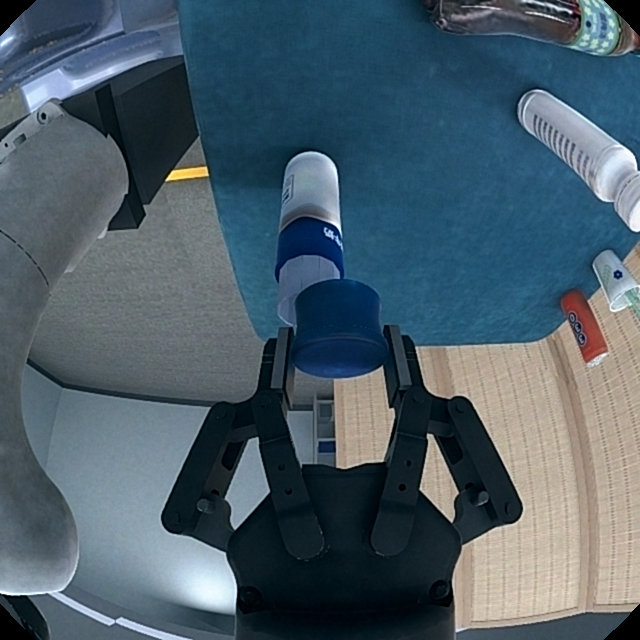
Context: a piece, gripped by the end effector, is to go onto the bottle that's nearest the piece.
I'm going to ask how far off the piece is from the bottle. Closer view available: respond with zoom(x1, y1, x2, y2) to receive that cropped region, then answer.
zoom(230, 150, 460, 380)
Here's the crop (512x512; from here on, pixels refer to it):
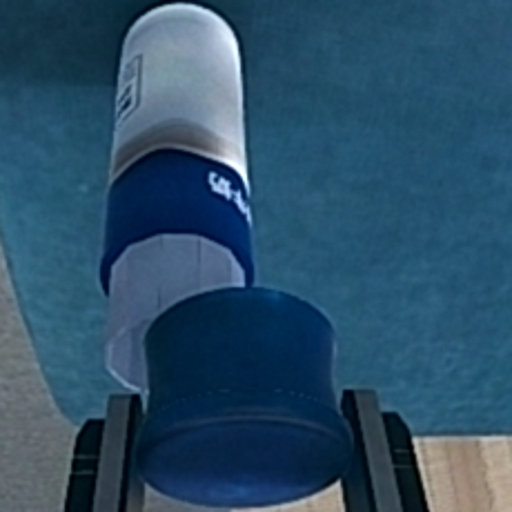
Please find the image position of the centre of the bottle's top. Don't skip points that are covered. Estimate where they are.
[176, 360]
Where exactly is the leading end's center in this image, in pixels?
[239, 349]
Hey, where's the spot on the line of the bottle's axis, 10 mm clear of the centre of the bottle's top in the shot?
[176, 391]
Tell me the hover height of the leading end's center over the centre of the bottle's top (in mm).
8.6
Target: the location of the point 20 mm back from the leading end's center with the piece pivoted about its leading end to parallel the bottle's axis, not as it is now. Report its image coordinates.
[243, 422]
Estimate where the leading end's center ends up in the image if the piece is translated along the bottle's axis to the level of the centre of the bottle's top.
[238, 321]
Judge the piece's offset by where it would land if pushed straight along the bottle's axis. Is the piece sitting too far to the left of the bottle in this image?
No
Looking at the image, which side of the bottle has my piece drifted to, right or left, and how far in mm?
Right, 16.2 mm
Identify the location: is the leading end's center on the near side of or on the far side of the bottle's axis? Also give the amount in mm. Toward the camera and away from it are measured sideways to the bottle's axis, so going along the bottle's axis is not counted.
16.5 mm to the near side
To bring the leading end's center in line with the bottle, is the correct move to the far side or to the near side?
Far side
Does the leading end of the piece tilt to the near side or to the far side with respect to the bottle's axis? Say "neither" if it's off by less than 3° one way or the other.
neither
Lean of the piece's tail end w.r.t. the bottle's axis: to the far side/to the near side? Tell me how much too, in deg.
1° to the near side
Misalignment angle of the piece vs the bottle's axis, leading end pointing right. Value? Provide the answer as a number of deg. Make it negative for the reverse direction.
1
